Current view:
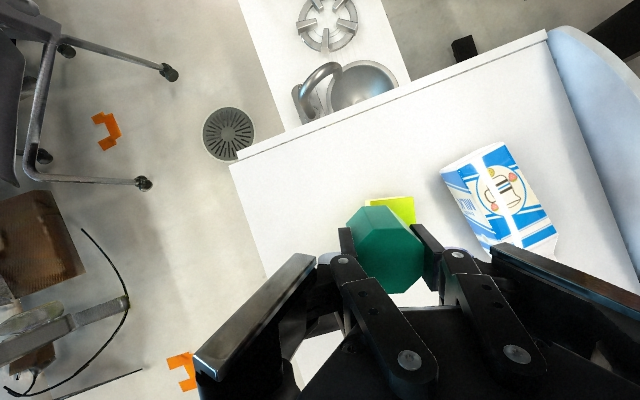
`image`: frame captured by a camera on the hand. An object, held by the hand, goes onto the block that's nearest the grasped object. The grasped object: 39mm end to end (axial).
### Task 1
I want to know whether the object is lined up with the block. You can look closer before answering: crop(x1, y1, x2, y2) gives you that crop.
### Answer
crop(290, 160, 440, 310)
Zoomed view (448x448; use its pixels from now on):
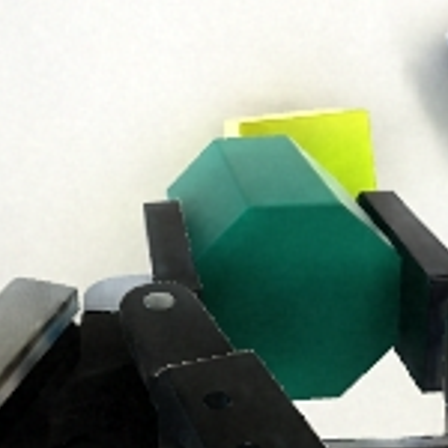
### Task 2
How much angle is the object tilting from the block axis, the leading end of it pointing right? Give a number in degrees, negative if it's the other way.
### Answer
-6
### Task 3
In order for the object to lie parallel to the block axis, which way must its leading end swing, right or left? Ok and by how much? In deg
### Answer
Right, 6°
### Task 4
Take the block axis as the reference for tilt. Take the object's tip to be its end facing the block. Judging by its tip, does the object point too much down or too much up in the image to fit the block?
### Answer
up
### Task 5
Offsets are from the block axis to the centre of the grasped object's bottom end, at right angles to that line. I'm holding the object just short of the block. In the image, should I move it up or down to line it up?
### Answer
up
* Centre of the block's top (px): [309, 178]
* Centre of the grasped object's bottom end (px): [252, 218]
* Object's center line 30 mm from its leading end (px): [284, 281]
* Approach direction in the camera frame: [0.10, -0.01, 0.99]
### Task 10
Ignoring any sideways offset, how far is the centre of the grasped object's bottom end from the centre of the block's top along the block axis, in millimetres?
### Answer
Can't tell exactly from nearly end-on: probably 6 to 27 mm. A look from the side would help.
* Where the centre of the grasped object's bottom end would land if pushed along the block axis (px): [247, 212]
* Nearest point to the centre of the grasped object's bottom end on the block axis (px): [317, 183]
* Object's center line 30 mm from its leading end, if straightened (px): [267, 240]
